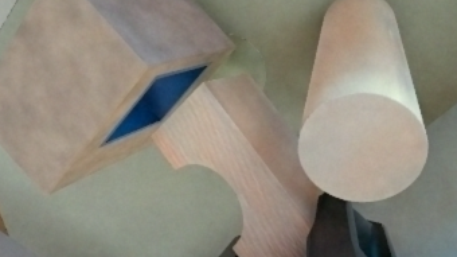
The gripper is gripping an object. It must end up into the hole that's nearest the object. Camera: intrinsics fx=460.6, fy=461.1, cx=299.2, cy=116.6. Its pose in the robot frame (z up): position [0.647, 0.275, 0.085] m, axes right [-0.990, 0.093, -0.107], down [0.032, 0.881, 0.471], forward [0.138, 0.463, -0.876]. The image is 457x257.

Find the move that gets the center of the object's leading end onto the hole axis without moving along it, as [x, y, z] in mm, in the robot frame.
[8.1, 6.0, 3.7]
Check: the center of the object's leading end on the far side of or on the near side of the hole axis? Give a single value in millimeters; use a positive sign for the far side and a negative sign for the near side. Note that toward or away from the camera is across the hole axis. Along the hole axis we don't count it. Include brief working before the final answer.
Leading end at [201, 103], hole at [159, 102]
Gap along the axis ≈ 10.3 mm
Pushed straight in, it lands at [181, 81]
Its miss has a component of 2.0 px to the near side
Scale that way ≈ 0.79 px/mm
Offset = 2.0 / 0.79 = 2.5 mm
=> -2.5
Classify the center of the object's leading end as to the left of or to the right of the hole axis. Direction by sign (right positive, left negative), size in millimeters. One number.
+10.5
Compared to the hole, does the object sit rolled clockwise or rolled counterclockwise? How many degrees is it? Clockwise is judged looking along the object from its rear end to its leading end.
Counterclockwise, 1°
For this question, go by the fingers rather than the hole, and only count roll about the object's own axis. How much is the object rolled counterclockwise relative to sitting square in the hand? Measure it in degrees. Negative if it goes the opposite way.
-2
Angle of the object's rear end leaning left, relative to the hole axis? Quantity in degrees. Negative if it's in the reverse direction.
+5
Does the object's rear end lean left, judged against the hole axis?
Yes
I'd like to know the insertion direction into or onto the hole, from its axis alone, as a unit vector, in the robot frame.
[0.65, -0.69, -0.31]
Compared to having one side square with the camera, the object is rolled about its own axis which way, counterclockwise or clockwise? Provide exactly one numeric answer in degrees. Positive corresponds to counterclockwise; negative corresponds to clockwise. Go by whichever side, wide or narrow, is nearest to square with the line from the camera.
+33
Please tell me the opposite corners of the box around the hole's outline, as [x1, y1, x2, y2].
[104, 65, 208, 143]
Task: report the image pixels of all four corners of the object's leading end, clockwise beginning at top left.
[202, 81], [248, 72], [199, 119], [149, 136]
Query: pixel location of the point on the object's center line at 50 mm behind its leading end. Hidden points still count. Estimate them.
[290, 219]
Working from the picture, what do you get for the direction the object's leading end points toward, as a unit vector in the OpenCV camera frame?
[-0.62, -0.78, 0.10]
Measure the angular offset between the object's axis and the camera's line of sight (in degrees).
76°
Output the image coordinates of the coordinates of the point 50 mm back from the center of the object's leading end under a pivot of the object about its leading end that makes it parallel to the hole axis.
[299, 211]
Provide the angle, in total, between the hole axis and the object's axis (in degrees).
5°
